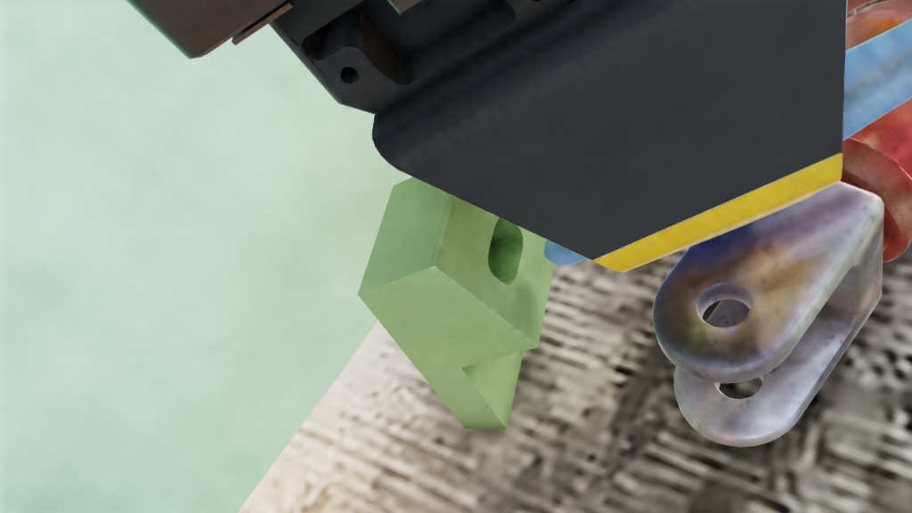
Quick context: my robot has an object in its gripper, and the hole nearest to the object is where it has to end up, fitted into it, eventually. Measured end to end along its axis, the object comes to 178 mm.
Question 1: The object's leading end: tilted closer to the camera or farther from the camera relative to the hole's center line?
closer

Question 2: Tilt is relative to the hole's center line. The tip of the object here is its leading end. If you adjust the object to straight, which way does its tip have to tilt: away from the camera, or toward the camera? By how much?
Away from the camera, 12.8 degrees

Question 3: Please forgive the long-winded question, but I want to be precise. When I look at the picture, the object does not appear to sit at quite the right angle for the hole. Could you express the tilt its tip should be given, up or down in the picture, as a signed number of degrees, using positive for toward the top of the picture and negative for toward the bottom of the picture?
+8.5°

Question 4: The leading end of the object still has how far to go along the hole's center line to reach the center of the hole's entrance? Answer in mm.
4.5 mm

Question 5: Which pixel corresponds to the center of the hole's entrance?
x=505, y=250

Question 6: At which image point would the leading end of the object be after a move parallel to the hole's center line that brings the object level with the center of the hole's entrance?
x=528, y=262

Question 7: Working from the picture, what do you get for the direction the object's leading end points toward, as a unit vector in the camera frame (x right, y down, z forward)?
[-0.77, 0.44, 0.47]

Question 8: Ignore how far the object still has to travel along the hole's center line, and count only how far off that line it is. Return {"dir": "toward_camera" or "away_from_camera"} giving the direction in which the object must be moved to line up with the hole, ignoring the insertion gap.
{"dir": "toward_camera"}

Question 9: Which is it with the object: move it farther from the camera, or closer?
Move it closer to the camera, 5.3 mm.

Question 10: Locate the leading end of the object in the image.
x=545, y=256

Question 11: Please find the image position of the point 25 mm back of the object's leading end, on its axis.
x=657, y=195

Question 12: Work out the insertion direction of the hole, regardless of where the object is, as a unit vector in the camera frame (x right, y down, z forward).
[-0.71, 0.26, 0.66]

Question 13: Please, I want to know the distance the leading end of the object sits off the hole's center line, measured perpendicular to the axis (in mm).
6.4
